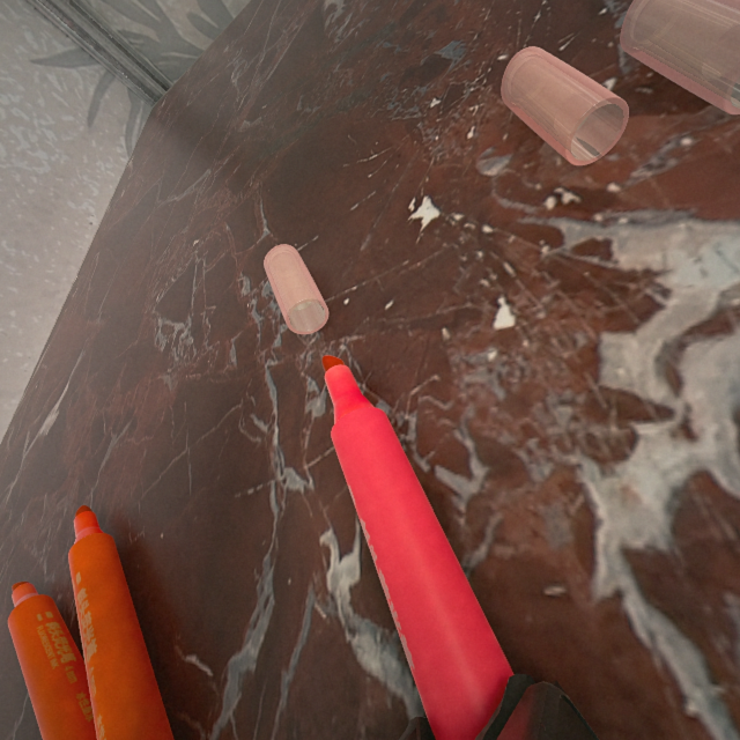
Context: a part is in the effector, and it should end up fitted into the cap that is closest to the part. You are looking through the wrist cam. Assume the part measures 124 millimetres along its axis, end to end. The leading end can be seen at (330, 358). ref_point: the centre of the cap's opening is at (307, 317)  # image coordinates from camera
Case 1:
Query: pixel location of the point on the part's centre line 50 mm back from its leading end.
(395, 514)

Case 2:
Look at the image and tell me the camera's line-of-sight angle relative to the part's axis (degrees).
45°

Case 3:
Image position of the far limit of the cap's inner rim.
(313, 329)

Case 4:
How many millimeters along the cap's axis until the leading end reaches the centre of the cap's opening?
19.6 mm

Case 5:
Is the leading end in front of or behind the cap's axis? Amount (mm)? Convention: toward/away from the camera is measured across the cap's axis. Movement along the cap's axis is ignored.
behind, 1.1 mm

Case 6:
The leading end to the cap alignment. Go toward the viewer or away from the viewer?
toward

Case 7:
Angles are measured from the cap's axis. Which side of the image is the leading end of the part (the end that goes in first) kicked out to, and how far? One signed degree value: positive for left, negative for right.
-2°

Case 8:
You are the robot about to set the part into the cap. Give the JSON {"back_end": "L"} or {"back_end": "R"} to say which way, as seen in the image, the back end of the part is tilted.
{"back_end": "L"}

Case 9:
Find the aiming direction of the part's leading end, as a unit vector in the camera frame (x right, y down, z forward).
[-0.34, -0.67, 0.66]

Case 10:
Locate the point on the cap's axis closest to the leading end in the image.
(325, 357)

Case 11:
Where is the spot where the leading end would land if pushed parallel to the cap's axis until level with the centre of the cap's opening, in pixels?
(312, 318)

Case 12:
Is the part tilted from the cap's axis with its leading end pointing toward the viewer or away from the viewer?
away

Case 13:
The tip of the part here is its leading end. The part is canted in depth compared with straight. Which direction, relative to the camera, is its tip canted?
Away from the camera
